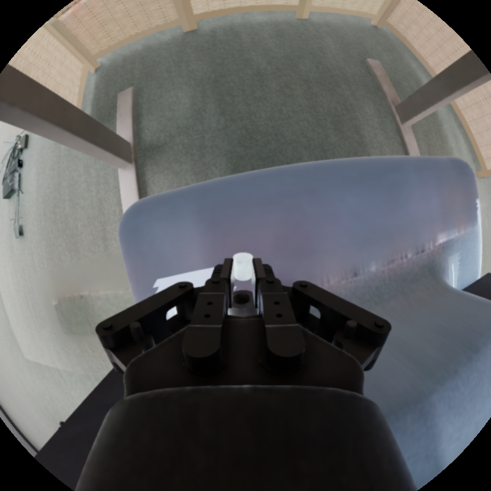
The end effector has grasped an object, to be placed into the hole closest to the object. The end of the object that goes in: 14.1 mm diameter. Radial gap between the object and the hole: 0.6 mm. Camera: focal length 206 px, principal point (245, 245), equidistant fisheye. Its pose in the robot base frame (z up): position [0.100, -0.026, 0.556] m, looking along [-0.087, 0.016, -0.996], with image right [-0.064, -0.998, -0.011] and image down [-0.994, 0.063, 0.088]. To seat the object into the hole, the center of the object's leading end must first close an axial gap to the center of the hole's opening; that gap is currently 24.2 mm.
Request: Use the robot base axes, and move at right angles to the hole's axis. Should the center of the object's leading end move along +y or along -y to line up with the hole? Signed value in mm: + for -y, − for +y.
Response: -3

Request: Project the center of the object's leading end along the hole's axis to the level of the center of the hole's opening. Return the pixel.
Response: (245, 301)

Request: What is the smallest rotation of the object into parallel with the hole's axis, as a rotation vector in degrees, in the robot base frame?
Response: [-1, -1, 3]

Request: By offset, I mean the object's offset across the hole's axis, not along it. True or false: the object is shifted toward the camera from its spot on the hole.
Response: True

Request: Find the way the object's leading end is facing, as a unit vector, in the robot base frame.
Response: [-0.96, 0.06, -0.29]

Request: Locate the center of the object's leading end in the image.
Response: (243, 276)

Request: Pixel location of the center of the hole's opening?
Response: (241, 298)

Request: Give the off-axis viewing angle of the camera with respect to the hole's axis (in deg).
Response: 53°

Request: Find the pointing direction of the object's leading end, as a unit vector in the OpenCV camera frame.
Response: [0.00, 0.93, 0.37]

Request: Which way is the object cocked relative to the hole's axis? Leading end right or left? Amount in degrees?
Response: Left, 4°
